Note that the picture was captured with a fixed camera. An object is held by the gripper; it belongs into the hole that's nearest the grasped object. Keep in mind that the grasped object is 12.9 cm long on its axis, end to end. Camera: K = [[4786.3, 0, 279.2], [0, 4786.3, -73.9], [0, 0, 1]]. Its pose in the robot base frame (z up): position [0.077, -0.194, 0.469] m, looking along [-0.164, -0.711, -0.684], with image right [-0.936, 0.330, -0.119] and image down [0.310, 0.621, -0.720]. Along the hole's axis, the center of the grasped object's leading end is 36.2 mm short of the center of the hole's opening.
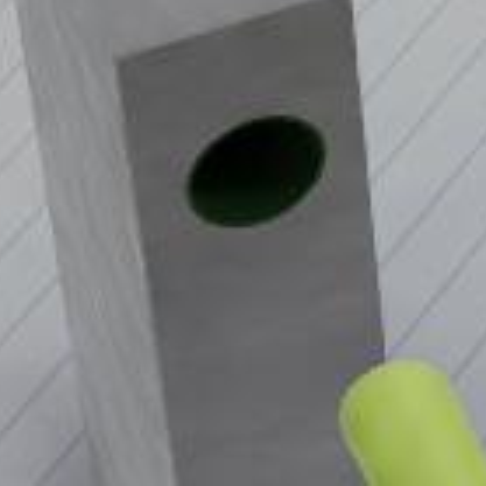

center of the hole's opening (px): x=256, y=171
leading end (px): x=387, y=392
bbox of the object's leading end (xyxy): [334, 351, 439, 432]
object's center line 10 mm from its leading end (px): x=424, y=466
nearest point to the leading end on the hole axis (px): x=382, y=424
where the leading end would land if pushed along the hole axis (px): x=261, y=140
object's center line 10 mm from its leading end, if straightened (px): x=425, y=466
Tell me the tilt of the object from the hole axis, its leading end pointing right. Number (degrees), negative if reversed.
0
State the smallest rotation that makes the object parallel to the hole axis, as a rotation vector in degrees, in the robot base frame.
[0, 0, 0]
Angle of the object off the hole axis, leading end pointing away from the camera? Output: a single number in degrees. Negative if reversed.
0
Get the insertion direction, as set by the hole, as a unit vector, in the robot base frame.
[0.00, -1.00, 0.00]
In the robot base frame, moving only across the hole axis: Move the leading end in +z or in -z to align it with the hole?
-z
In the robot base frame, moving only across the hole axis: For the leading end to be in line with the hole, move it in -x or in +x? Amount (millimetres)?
1.0 mm +x
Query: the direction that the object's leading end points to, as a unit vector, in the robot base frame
[-0.01, -1.00, -0.01]
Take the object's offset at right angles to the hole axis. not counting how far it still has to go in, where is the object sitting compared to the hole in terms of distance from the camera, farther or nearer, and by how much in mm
nearer, 3.8 mm
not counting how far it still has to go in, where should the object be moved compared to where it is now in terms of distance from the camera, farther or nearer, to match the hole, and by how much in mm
farther, 3.8 mm
